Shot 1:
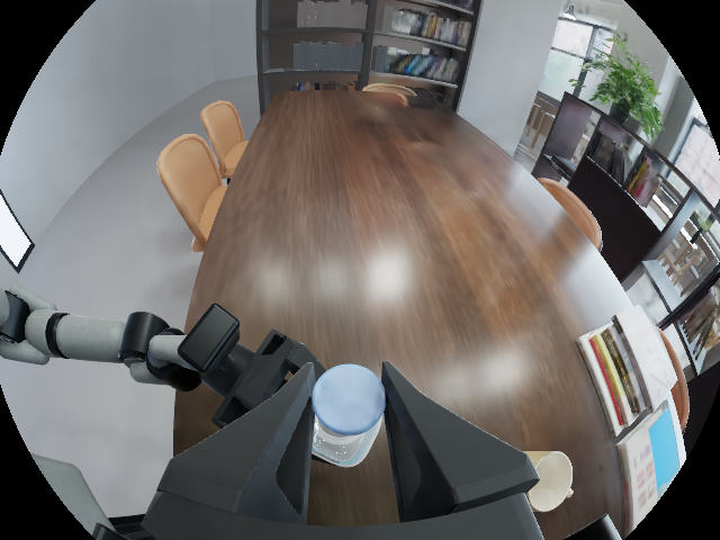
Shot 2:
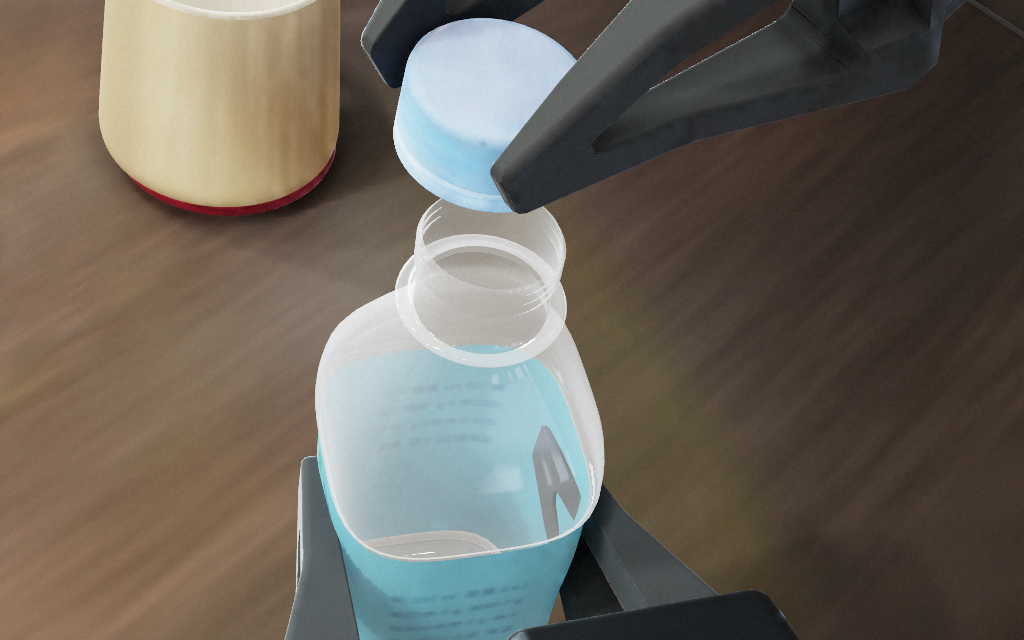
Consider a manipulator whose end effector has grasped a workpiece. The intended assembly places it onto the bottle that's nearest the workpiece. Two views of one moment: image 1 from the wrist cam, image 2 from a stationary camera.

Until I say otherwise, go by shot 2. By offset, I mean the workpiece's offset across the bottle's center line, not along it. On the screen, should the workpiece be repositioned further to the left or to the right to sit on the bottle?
It should be repositioned further to the right.
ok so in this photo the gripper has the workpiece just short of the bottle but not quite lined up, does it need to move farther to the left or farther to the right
farther to the right
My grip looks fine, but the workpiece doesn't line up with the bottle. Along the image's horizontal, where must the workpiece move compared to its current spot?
To the right of it.
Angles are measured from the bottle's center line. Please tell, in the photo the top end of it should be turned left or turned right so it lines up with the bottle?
left
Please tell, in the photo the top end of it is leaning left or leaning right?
right
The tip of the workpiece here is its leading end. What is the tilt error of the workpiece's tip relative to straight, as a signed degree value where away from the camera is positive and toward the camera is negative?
+2°
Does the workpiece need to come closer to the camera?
Yes.
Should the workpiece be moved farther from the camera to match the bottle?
No
